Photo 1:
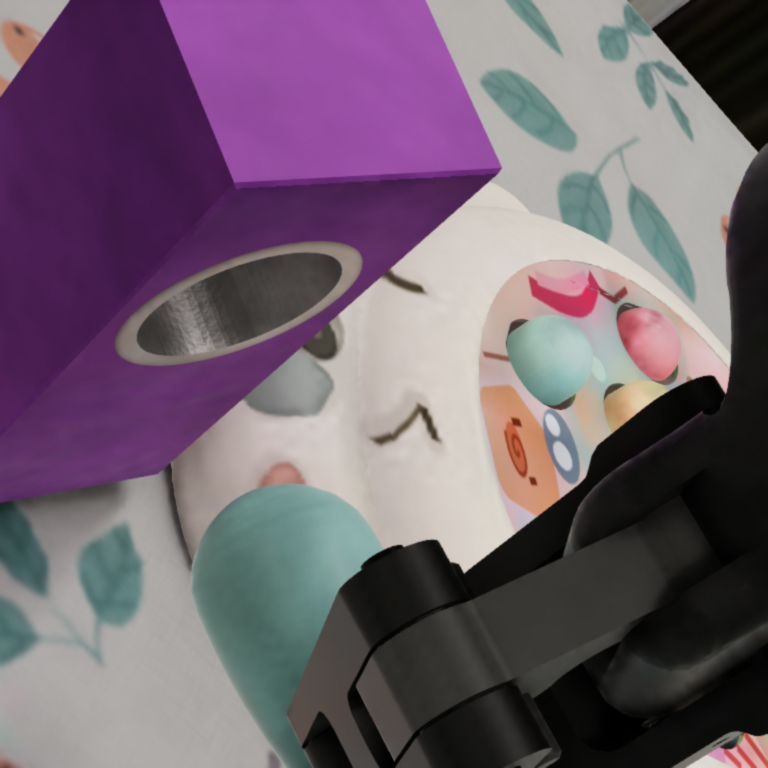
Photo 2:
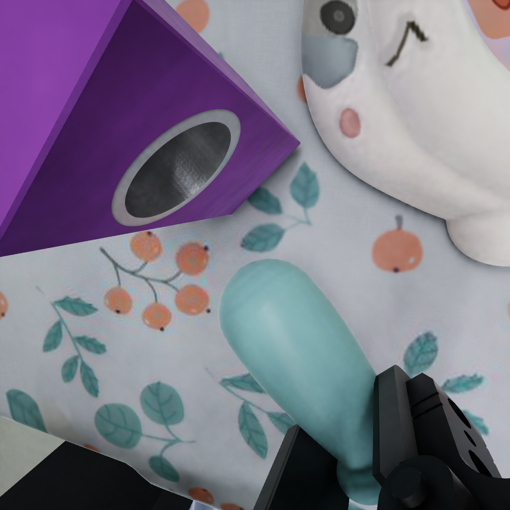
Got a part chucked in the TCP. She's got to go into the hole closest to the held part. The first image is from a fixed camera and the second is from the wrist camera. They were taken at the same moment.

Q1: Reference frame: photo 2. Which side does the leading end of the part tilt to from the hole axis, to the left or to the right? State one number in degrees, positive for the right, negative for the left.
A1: 2

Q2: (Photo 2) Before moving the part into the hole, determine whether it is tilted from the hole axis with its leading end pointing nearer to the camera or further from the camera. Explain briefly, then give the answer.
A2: If it were straight, the part would be seen about 87° from end-on
It's seen about 79° from end-on
Its back end leans 87 - 79 = 8° nearer to the camera, so its leading end points further from the camera
Final answer: further

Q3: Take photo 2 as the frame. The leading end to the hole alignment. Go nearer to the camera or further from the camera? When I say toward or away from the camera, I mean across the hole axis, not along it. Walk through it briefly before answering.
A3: Photo 2: leading end at (238, 270), hole at (181, 174)
Photo 1: leading end at (247, 497), hole at (240, 305)
Let g be the gap along the axis, d the offset away from photo 2's camera, and s the offset to the right in photo 2
s ≈ -6.0 mm
In photo 2 it looks 33.9 mm out along the axis: 0.91 g + 0.41 d + 0.01 s = 33.9
In photo 1 it looks -11.1 mm across the axis (right is positive): -0.9 d + 0.43 s = -11.1
Solving: g = 33.1 mm, d = 9.5 mm
Final answer: nearer
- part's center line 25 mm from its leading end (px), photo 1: (312, 624)
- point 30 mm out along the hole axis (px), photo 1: (302, 459)
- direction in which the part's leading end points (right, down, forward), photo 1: [-0.46, -0.82, 0.35]
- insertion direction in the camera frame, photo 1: [-0.37, -0.89, 0.27]
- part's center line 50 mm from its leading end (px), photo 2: (340, 400)
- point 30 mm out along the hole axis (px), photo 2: (245, 248)
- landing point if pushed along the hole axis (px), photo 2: (175, 195)
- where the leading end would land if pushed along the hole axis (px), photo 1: (180, 327)

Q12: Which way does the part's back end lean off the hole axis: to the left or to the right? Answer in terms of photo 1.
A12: right

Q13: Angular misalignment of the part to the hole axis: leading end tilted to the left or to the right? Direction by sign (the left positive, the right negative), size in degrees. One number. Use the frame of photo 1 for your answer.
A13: 6

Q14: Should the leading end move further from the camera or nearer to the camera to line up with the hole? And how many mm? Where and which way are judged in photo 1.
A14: further, 1.1 mm

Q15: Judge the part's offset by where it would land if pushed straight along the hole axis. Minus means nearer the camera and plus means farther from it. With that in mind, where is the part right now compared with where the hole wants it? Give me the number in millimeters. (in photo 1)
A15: -1.1 mm
